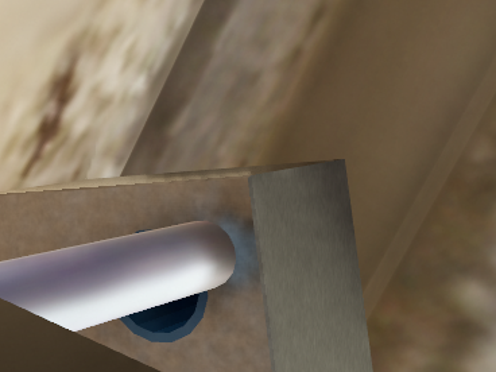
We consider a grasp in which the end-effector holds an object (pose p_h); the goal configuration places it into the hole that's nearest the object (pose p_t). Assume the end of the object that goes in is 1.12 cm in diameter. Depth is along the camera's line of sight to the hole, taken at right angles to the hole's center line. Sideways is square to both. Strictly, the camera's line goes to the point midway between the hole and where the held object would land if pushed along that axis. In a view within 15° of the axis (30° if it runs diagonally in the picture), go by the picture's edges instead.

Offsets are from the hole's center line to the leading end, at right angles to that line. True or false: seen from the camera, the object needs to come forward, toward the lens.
False
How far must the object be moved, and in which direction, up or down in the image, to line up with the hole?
3 mm down
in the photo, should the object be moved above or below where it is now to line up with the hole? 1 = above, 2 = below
2
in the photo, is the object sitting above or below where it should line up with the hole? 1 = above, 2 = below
1
